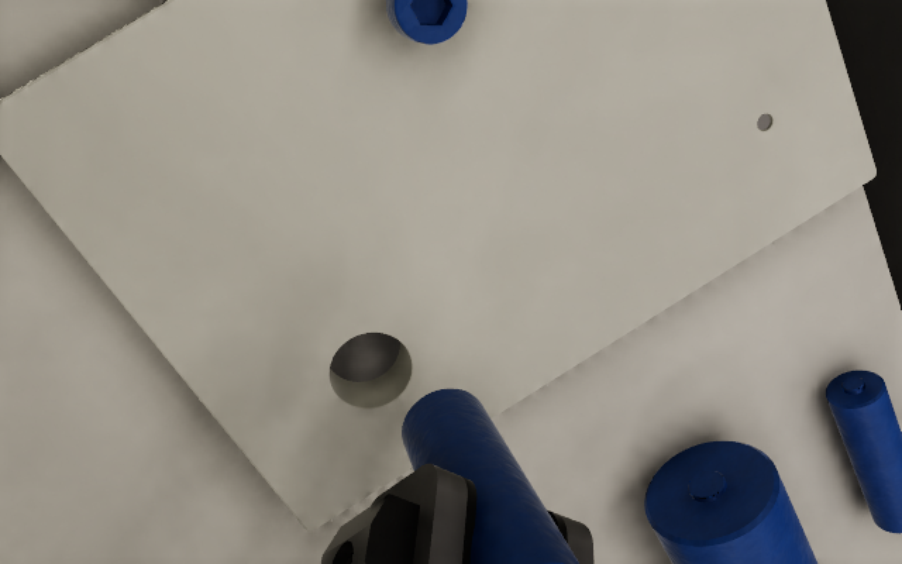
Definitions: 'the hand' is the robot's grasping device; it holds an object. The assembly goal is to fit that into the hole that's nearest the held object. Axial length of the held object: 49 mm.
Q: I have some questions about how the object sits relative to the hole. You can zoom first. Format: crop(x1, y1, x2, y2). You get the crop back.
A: crop(240, 194, 610, 564)
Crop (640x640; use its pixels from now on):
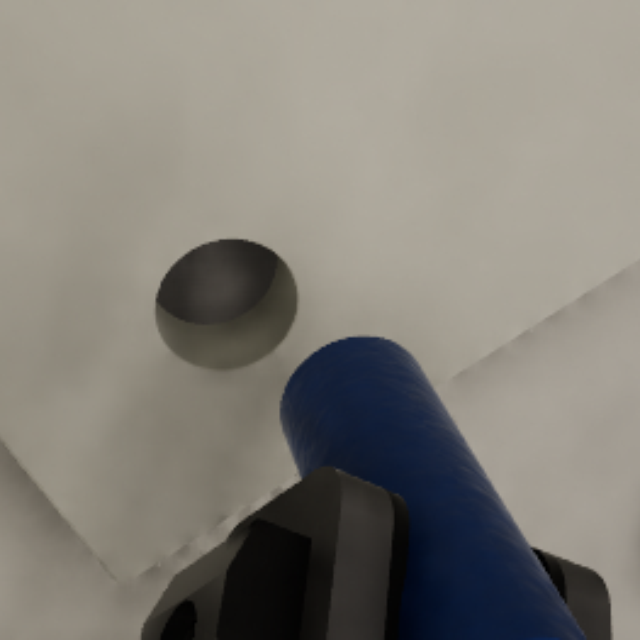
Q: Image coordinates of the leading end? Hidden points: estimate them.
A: (353, 401)
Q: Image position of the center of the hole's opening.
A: (227, 306)
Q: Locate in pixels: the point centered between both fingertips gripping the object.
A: (403, 631)
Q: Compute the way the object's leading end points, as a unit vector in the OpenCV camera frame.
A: [-0.26, -0.34, 0.91]
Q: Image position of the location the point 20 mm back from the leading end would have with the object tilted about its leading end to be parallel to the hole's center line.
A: (405, 508)
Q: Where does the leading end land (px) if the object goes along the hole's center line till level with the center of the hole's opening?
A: (305, 303)
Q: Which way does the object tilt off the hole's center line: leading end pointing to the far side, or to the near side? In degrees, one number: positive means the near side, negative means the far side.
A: 1
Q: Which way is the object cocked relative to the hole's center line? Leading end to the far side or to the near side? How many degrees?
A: 1° to the near side
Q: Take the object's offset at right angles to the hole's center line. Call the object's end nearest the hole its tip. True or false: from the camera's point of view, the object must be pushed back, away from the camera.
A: False
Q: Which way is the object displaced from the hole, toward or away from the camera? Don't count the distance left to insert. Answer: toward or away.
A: away
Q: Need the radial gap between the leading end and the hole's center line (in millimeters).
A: 9.4
